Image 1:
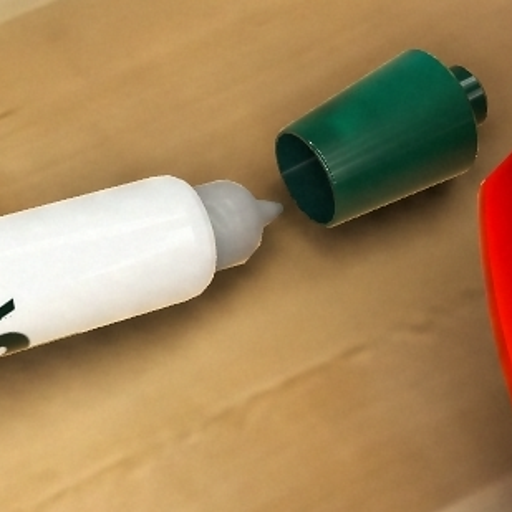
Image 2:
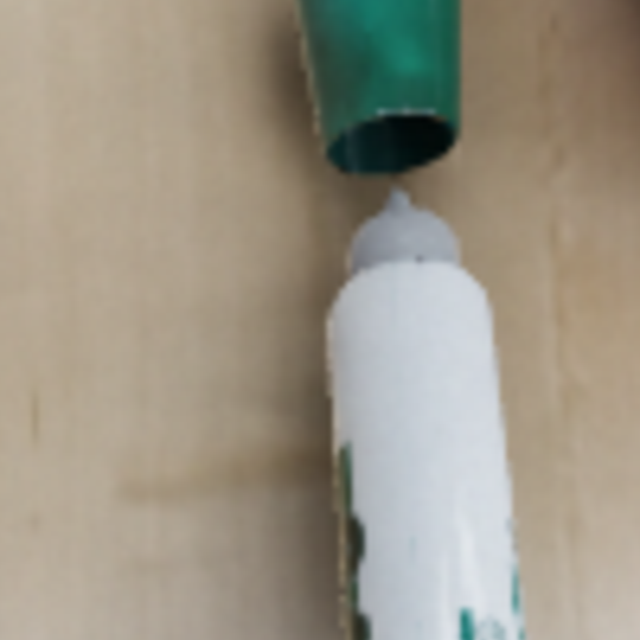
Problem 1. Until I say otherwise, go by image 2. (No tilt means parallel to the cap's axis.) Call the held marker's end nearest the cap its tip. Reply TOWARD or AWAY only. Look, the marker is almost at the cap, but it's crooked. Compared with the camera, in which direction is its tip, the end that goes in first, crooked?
AWAY
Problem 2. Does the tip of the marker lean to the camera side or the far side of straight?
It leans to the far side, by 13°.
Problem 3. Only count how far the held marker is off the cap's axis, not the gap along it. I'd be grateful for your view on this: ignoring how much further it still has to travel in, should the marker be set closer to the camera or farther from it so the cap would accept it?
closer
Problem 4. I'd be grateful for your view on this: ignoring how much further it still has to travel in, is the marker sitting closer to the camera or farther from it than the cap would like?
farther
